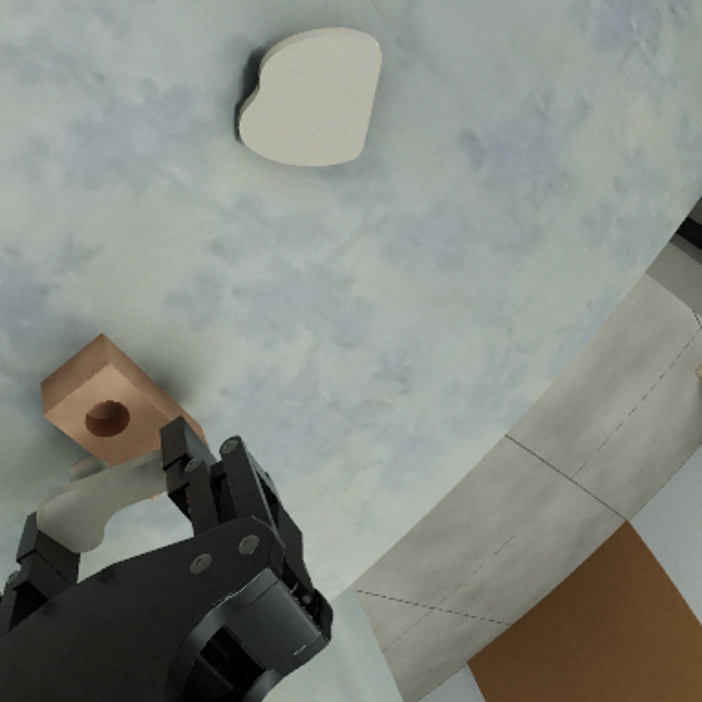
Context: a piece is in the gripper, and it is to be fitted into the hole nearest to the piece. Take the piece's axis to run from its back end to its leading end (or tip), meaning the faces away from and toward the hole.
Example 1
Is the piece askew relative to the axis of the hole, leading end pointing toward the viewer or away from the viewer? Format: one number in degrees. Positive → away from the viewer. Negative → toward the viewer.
-1

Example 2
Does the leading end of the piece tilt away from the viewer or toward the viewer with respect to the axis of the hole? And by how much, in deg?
Toward, 1 degree

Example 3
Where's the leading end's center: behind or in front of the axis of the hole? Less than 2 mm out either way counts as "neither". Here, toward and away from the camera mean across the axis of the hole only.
Behind

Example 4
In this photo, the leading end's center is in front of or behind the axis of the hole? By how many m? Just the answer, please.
Behind, 0.0029 m

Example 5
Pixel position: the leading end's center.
(87, 467)

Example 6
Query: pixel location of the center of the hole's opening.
(107, 419)

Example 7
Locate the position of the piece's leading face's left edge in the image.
(69, 470)

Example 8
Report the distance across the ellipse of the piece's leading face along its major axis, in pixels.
37 px

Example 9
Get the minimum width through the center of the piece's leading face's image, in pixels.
27 px

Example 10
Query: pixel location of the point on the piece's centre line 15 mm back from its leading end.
(94, 504)

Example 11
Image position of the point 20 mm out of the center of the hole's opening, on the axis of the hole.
(117, 462)

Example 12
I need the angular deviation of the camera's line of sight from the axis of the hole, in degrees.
39 degrees

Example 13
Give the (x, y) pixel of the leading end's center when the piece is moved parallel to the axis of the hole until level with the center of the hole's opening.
(81, 431)
